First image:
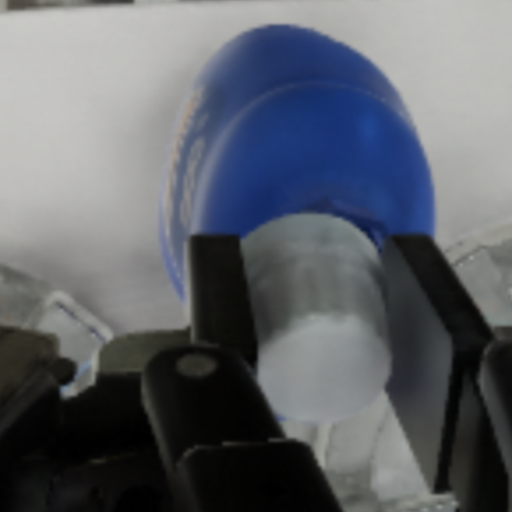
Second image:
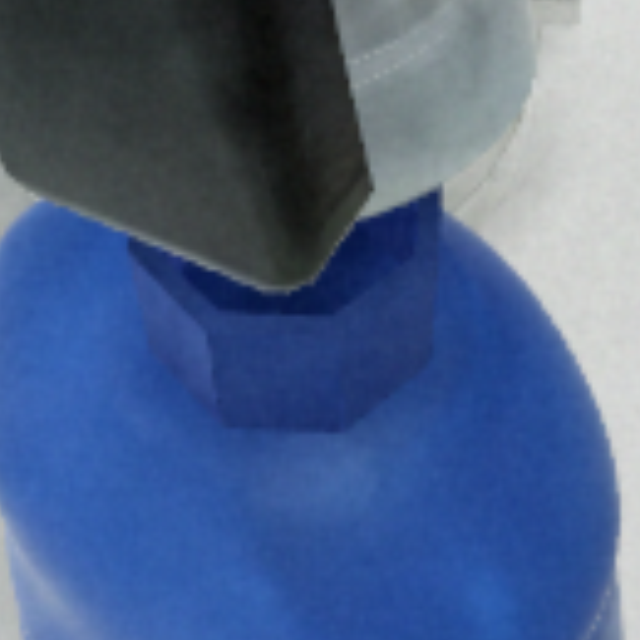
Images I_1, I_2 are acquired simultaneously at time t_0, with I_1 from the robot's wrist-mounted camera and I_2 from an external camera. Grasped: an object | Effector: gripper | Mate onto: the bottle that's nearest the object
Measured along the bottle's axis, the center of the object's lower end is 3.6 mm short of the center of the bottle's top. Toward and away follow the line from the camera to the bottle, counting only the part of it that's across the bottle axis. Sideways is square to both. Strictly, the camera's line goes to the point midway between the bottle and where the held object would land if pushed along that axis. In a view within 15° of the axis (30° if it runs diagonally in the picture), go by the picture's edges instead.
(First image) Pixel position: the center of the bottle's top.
[341, 271]
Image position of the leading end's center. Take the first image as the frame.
[302, 283]
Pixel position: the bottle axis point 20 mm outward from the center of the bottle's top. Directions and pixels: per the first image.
[363, 305]
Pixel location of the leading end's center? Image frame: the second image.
[336, 88]
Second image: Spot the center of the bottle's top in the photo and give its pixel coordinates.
[289, 203]
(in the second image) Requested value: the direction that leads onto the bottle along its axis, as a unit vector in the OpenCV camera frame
[-0.18, 0.47, 0.86]
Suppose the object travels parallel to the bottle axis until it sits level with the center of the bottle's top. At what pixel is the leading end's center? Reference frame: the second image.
[335, 127]
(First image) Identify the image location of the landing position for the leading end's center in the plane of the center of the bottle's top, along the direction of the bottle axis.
[299, 277]
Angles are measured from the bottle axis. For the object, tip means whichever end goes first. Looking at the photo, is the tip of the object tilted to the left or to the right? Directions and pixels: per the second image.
To the right.
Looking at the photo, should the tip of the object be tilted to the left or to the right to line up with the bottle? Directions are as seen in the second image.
To the left.
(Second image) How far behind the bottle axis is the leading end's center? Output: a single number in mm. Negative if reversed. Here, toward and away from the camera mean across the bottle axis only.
5.9
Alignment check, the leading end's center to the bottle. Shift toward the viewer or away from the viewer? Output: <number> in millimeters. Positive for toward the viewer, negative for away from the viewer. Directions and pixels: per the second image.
5.9
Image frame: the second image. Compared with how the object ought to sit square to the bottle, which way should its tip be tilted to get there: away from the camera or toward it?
Away from the camera
